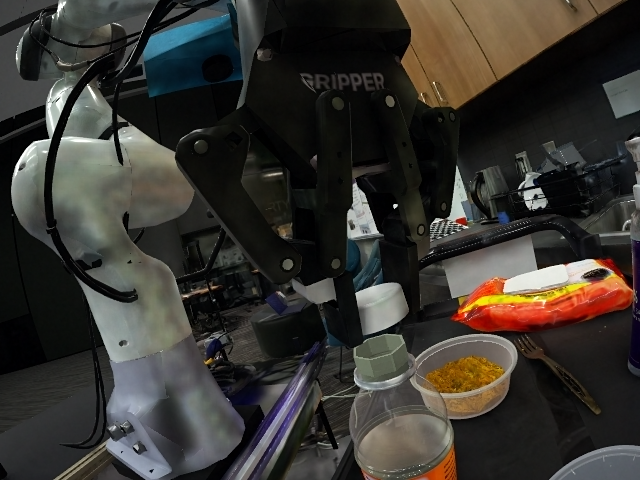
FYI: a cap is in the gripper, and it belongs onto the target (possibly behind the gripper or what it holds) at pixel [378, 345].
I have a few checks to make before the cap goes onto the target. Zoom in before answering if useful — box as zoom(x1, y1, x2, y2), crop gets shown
zoom(320, 270, 440, 390)
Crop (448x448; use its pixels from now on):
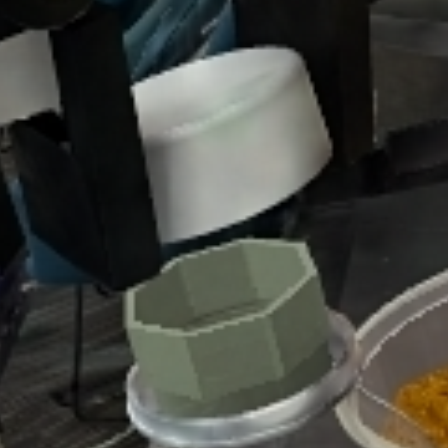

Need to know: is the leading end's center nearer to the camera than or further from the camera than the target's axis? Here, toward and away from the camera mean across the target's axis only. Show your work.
Leading end at (209, 186), target at (218, 283)
Gap along the axis ≈ 15.5 mm
Pushed straight on, it lands at (236, 286)
Its miss has a component of 7.5 px nearer to the camera
Scale that way ≈ 2.95 px/mm
Offset = 7.5 / 2.95 = 2.5 mm
Final answer: nearer

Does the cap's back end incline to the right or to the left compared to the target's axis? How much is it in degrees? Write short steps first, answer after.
Leading end at (209, 186)
10 mm back along its center line: (185, 119)
If it were straight, that would be at (190, 118)
The difference has a component of 5.5 px to the left
At about 7.57 px/mm, that's 5.5 / 7.57 = 0.7 mm
Its back end leans asin(0.7 / 10) = 4° that way, so its leading end points to the right
Final answer: left, 4°
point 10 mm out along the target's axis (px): (201, 221)
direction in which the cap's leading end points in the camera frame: [0.35, 0.93, -0.01]
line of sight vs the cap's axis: 72°
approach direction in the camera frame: [0.29, 0.96, 0.02]
